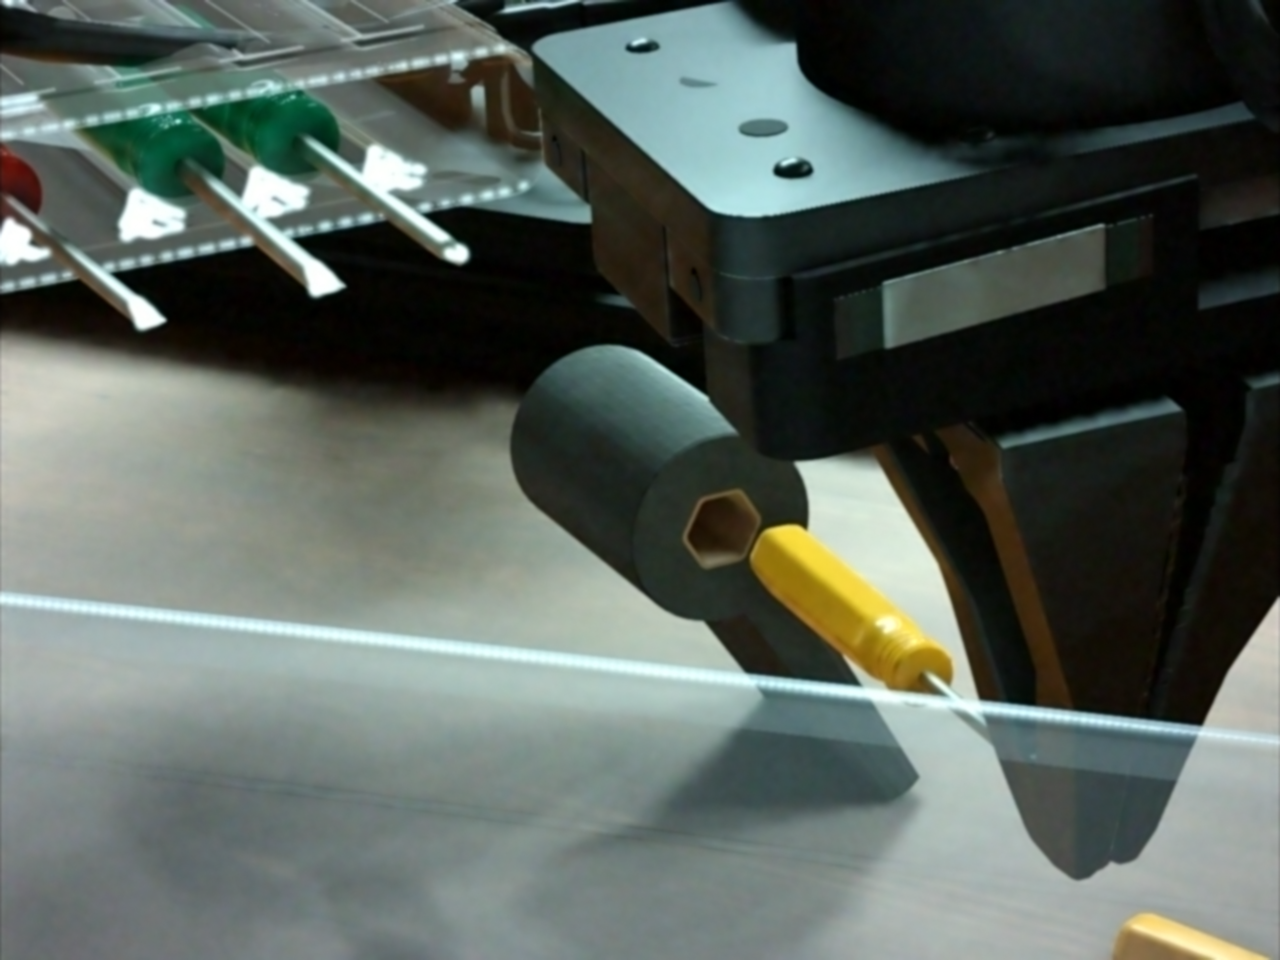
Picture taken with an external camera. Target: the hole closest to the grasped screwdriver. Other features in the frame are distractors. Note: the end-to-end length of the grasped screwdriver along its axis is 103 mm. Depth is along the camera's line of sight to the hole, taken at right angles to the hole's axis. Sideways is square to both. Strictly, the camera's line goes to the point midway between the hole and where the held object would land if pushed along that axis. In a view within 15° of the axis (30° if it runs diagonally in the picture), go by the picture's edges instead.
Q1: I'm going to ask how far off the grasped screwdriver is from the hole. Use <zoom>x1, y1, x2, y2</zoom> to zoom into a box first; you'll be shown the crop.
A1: <zoom>680, 340, 980, 640</zoom>
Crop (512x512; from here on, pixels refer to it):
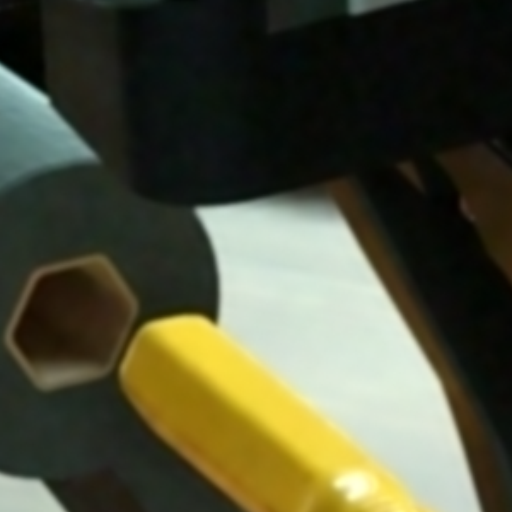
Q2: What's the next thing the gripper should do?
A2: Tilt the grasped screwdriver's rear end 6° away from the camera, pivoting on its leading end. Shift the grasped screwdriver 0.20 cm down in the image and 0.17 cm away from the camera. Then slide it straight in.
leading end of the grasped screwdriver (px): (165, 362)
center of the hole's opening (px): (72, 322)
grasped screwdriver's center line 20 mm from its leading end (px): (256, 439)
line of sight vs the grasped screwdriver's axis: 28°
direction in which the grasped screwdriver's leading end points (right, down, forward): [-0.33, -0.29, 0.90]
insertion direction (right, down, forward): [-0.42, -0.32, 0.85]
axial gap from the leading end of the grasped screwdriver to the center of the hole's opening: 1.74 cm
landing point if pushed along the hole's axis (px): (72, 293)
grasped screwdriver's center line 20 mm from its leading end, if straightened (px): (279, 446)
